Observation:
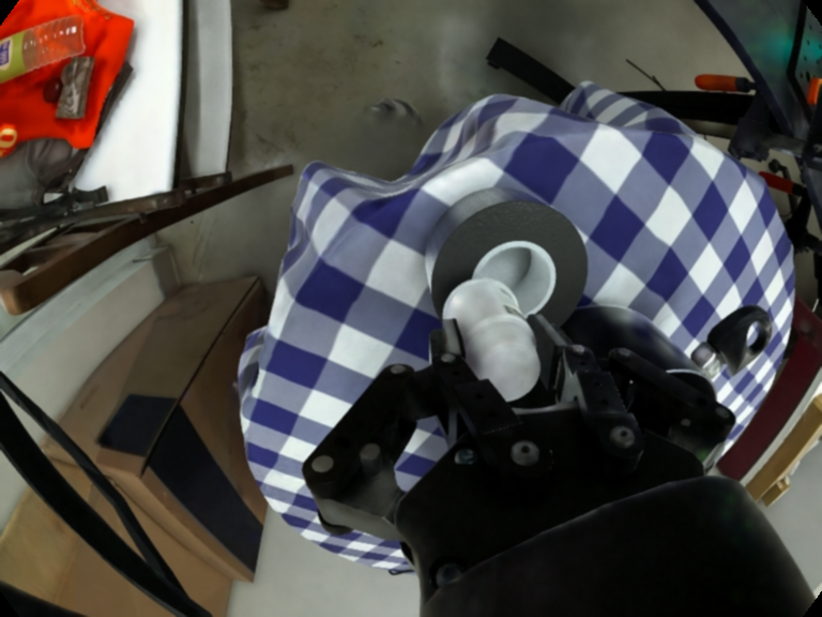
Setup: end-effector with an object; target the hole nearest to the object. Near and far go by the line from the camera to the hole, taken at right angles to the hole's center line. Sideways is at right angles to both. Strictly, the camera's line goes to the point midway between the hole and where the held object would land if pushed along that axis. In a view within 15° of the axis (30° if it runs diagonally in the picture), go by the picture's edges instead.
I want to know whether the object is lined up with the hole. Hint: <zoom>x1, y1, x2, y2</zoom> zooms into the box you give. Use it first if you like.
<zoom>340, 240, 630, 530</zoom>
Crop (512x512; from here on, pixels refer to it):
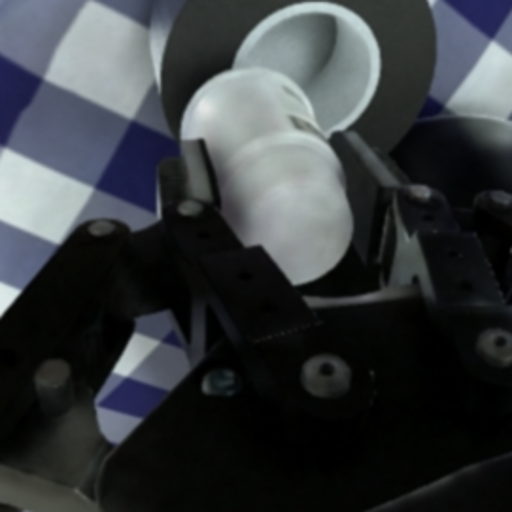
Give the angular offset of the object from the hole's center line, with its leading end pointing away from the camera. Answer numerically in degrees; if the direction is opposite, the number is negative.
+10
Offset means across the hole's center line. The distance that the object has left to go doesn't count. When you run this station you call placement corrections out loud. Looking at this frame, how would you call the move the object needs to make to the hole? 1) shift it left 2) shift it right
2
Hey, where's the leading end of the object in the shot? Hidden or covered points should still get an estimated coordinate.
[247, 131]
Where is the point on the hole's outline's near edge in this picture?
[279, 21]
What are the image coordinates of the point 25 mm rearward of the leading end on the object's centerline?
[262, 161]
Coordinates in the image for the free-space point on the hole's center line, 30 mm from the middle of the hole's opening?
[336, 119]
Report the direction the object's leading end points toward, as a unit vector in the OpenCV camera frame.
[0.02, -0.34, 0.94]
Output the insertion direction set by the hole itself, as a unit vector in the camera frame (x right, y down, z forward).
[-0.04, -0.50, 0.87]
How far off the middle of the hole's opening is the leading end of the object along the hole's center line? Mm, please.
16.2 mm
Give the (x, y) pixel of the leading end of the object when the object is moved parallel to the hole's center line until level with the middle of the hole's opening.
[238, 108]
